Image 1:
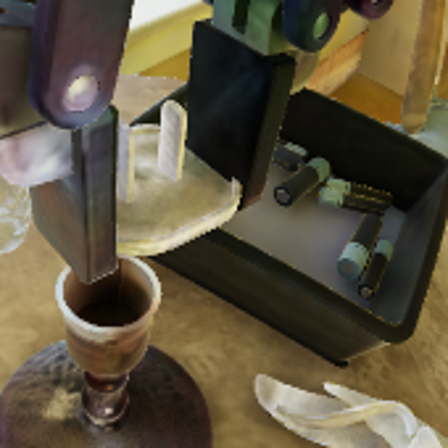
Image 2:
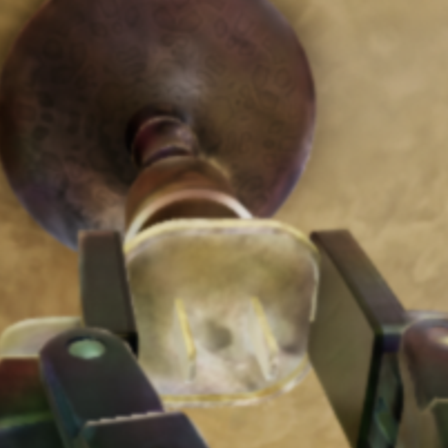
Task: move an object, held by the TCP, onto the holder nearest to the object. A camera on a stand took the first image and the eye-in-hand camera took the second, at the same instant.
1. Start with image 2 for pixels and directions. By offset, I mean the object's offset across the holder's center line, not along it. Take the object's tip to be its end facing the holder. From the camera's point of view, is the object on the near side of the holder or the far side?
The near side.
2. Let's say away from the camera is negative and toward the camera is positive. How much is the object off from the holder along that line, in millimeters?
+9.5 mm
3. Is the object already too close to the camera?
Yes
